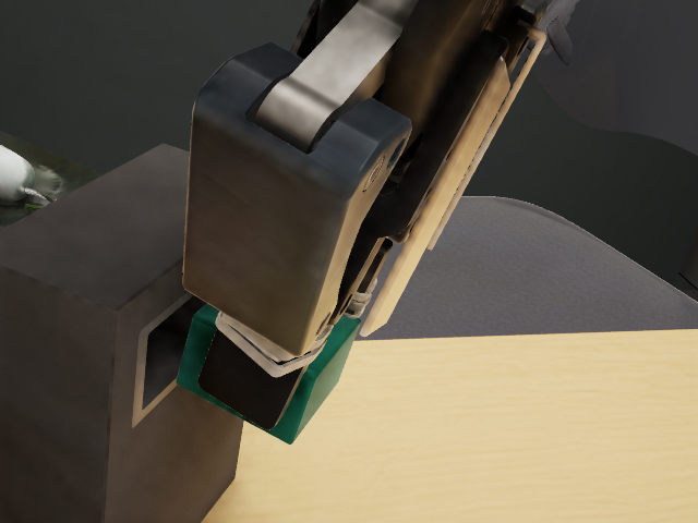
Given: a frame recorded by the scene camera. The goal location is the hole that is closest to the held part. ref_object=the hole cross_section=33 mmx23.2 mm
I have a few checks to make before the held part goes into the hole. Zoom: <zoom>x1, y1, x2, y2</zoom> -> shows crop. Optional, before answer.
<zoom>40, 210, 350, 520</zoom>
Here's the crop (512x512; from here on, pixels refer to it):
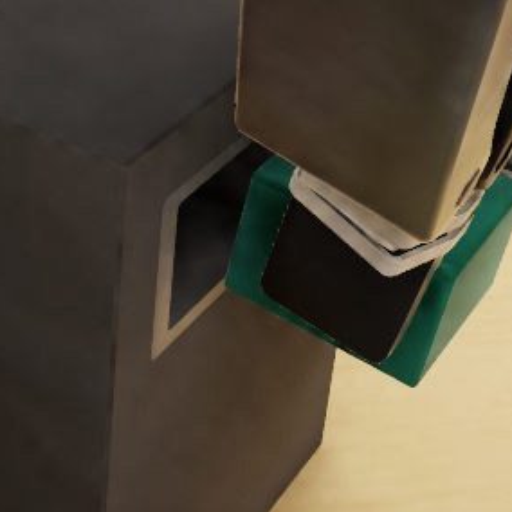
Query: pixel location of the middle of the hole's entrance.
(232, 216)
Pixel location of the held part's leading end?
(287, 184)
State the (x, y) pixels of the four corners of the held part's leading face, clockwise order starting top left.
(251, 171), (350, 87), (318, 195), (220, 288)
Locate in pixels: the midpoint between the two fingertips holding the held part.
(384, 256)
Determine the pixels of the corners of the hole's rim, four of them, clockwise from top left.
(178, 204), (292, 107), (277, 226), (167, 332)
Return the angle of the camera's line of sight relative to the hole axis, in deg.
68
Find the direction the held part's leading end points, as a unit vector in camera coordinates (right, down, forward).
[-0.89, -0.42, 0.18]
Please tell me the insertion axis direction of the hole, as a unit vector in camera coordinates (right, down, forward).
[-0.92, -0.32, 0.24]
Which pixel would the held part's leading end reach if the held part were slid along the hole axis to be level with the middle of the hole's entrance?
(266, 176)
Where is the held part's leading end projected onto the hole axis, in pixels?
(254, 225)
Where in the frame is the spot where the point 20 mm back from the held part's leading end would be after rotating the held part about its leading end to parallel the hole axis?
(401, 228)
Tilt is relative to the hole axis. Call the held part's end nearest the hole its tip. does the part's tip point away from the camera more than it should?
no
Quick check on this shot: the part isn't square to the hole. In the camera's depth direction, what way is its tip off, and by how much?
Toward the camera, 4°
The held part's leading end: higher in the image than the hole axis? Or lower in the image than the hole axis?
Higher
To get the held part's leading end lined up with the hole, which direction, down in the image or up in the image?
Down
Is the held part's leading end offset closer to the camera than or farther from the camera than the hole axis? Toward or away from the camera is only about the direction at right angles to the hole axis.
Farther
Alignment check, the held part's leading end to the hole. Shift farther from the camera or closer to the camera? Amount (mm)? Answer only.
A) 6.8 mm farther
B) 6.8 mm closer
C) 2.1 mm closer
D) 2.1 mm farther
B
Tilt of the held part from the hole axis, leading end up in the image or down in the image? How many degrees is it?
5° up
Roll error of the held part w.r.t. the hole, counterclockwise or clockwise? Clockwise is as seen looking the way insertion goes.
Clockwise
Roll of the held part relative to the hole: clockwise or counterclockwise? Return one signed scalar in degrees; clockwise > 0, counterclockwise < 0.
2
